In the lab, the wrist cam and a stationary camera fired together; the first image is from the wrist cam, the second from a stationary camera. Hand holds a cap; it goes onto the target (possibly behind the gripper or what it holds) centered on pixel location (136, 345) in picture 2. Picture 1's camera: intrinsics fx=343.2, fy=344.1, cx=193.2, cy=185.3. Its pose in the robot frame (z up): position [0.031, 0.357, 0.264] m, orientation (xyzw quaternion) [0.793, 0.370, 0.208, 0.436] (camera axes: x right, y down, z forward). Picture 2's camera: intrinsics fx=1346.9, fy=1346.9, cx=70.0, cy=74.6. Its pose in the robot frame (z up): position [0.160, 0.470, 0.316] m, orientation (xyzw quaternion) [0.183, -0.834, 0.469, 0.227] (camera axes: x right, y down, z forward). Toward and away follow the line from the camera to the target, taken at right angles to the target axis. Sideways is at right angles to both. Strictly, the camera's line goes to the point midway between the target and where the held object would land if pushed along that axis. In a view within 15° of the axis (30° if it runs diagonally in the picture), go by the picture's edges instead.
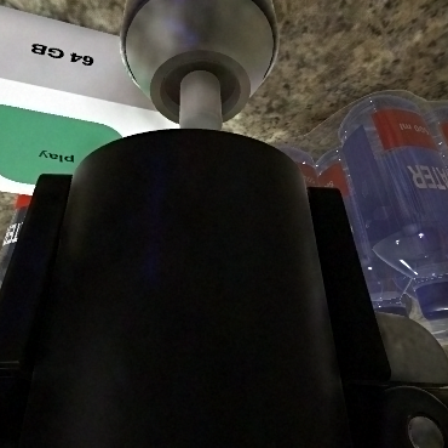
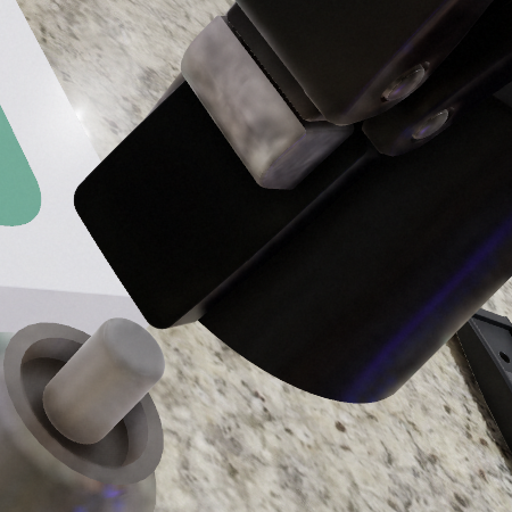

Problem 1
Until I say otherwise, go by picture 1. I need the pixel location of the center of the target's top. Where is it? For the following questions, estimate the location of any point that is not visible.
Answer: (201, 129)
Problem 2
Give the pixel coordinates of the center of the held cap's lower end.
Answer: (188, 198)
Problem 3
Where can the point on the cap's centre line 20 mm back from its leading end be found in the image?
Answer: (188, 287)
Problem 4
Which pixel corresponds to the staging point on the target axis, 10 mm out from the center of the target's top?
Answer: (201, 158)
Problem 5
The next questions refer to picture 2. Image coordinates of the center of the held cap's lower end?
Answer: (262, 258)
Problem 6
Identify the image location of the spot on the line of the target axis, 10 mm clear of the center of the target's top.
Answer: (175, 304)
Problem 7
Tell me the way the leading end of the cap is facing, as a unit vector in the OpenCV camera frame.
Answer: [-0.52, 0.73, 0.43]
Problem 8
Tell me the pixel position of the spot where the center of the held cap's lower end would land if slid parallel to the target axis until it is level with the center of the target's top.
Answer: (164, 361)
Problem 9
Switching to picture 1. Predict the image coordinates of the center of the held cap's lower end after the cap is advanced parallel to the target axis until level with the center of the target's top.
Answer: (188, 119)
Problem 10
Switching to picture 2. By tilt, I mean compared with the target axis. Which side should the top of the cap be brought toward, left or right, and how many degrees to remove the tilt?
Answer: Right, 3°
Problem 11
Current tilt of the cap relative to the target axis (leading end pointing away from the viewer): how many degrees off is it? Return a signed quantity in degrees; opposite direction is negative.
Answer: -1
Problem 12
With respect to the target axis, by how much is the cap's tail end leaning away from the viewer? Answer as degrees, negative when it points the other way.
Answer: 1
